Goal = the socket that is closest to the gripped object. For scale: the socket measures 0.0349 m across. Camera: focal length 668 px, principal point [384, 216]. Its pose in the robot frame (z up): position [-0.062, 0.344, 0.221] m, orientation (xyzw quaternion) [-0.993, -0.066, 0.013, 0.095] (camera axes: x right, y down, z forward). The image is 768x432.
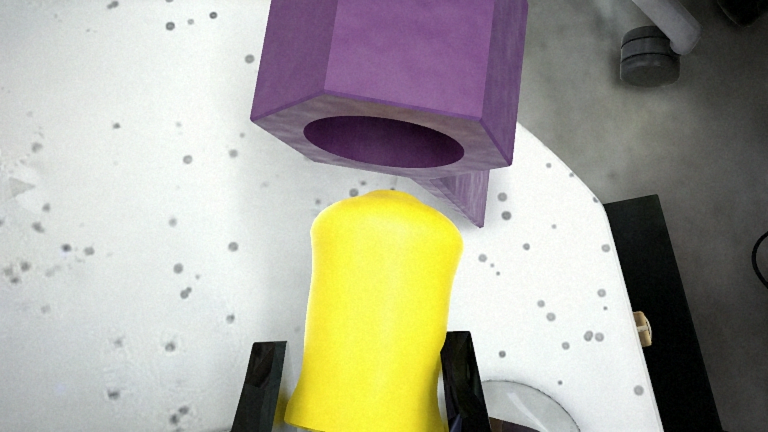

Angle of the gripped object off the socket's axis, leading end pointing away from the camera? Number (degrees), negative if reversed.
0
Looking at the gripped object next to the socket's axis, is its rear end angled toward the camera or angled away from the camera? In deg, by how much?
0°
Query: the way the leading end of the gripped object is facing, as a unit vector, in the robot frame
[-0.01, 1.00, 0.00]
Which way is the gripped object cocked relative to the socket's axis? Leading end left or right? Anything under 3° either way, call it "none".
none
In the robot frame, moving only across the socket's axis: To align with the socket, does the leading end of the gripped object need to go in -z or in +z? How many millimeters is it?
2.6 mm +z
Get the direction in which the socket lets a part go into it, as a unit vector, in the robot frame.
[0.00, 1.00, 0.00]
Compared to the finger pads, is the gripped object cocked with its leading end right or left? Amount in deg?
10° right
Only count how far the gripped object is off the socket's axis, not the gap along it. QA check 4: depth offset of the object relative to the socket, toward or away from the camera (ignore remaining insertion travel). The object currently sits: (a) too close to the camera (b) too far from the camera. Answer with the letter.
b
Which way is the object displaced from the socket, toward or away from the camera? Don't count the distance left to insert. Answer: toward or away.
away
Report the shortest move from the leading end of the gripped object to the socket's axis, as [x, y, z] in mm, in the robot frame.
[-3.4, 0.0, 2.6]
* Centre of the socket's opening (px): [383, 144]
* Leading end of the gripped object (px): [393, 193]
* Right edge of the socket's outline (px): [463, 155]
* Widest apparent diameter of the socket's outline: 162 px
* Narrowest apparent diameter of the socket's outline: 47 px
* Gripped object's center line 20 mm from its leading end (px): [381, 284]
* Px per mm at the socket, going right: 4.6
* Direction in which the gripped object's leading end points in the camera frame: [0.13, -0.97, 0.19]
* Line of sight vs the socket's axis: 73°
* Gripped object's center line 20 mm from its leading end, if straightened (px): [380, 284]
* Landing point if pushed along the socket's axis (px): [398, 150]
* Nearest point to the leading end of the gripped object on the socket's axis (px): [377, 188]
